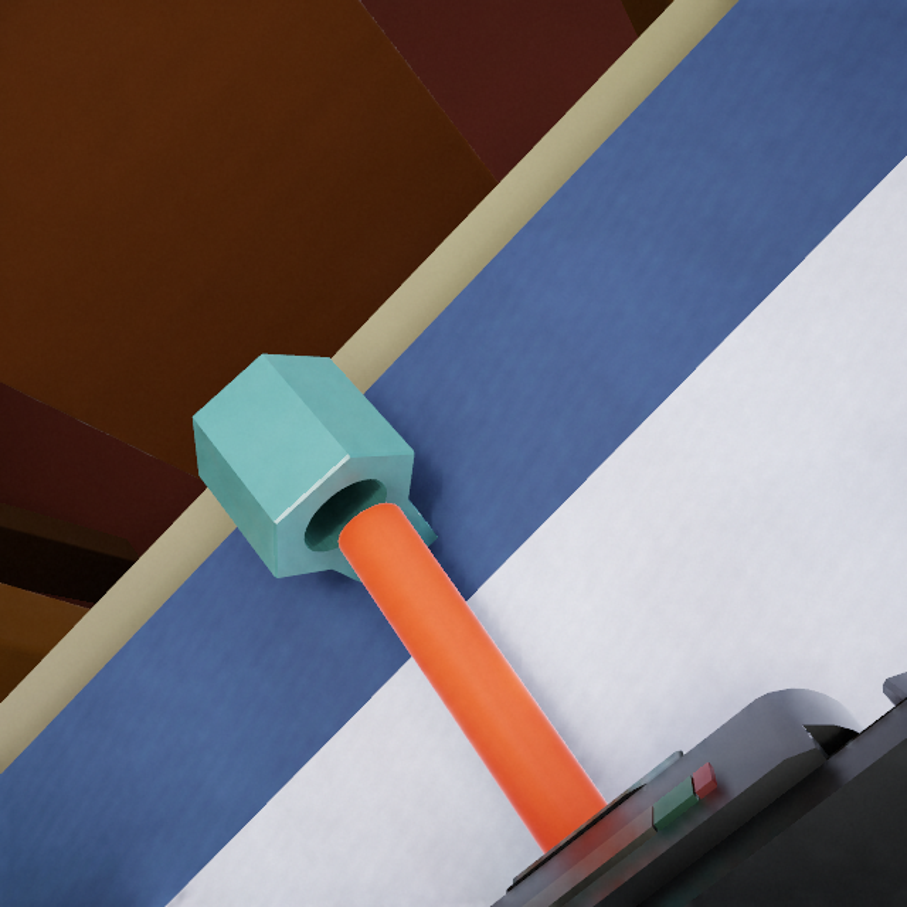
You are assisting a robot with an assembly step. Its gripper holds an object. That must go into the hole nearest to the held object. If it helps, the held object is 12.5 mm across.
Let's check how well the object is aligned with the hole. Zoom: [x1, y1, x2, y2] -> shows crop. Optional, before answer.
[170, 410, 540, 780]
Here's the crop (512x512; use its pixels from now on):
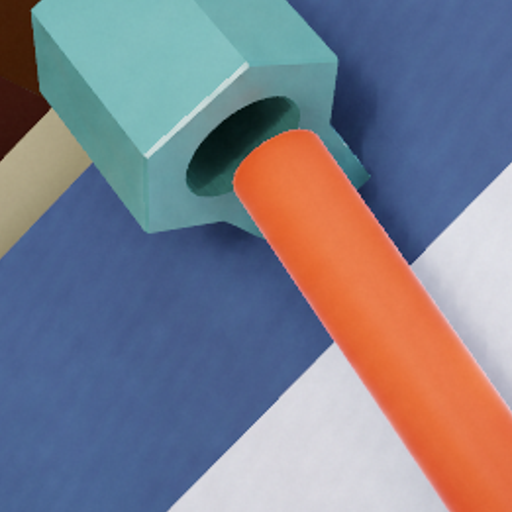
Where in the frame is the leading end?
(272, 158)
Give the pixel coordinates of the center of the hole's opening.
(243, 147)
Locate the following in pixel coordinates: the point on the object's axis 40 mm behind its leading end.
(451, 419)
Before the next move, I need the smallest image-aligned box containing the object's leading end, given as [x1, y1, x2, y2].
[229, 125, 314, 191]
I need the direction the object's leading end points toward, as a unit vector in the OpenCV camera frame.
[-0.55, -0.72, 0.42]
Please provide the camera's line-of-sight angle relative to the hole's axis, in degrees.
62 deg
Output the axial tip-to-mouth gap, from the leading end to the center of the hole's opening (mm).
1.8 mm
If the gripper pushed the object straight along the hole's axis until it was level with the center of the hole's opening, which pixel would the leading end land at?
(264, 148)
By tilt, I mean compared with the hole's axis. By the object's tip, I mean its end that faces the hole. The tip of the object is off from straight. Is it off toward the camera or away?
toward
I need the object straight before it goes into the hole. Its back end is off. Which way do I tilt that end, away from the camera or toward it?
Toward the camera.
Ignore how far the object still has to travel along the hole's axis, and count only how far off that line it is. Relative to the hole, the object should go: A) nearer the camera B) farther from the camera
A
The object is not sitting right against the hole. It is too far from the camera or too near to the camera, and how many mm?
Too far from the camera, by 3.7 mm.
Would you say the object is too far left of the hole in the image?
No
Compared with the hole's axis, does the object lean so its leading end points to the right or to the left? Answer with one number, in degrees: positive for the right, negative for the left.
+5
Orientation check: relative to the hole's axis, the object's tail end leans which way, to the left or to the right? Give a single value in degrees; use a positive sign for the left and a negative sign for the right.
+5
